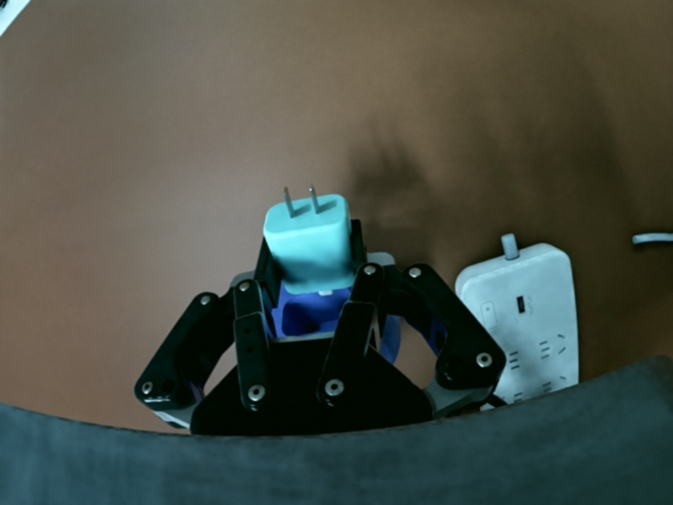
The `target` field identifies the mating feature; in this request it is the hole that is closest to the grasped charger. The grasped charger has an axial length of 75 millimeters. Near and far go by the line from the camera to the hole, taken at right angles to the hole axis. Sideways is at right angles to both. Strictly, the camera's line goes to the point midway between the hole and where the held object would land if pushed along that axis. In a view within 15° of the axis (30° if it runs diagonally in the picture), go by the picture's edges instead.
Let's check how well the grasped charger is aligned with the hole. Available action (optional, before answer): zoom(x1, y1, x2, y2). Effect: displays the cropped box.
zoom(150, 140, 380, 370)
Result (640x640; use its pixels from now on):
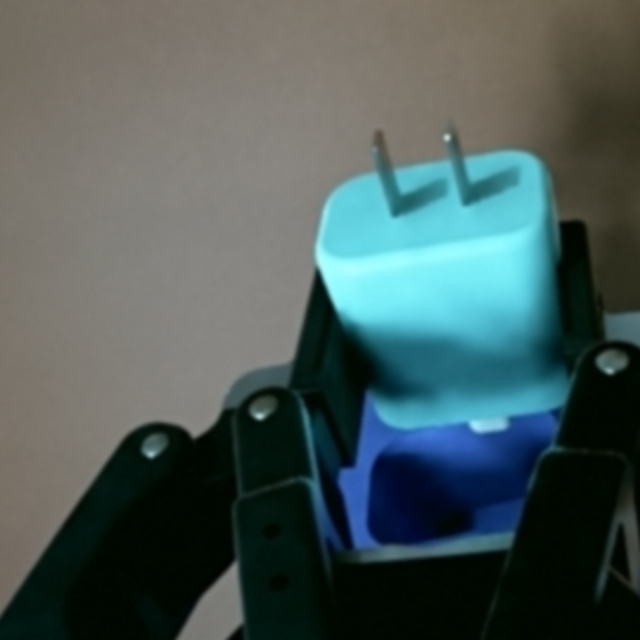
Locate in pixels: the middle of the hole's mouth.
x=460, y=474
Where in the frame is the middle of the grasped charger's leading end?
x=492, y=424
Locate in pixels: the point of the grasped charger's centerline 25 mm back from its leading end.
x=470, y=342
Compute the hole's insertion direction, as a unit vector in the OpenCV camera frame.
[0.34, 0.68, 0.65]
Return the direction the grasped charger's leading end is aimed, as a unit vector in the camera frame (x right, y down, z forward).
[0.16, 0.74, 0.66]
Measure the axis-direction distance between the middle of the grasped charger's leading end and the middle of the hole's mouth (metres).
0.0014 m
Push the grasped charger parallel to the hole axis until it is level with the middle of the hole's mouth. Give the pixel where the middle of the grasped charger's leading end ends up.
x=495, y=428
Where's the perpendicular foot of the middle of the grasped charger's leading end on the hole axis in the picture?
x=457, y=470
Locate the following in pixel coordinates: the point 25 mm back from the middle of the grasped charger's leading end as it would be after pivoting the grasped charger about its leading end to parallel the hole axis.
x=447, y=349
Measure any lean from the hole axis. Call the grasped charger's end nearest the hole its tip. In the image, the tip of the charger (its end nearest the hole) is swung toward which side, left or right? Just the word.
left
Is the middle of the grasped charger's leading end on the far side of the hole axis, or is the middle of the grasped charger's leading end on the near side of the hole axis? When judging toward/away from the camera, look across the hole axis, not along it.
far side
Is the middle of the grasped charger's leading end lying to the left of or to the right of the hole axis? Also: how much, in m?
right, 0.0118 m
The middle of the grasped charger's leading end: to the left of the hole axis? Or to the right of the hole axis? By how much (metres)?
right, 0.0118 m
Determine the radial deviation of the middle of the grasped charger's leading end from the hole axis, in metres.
0.0132 m
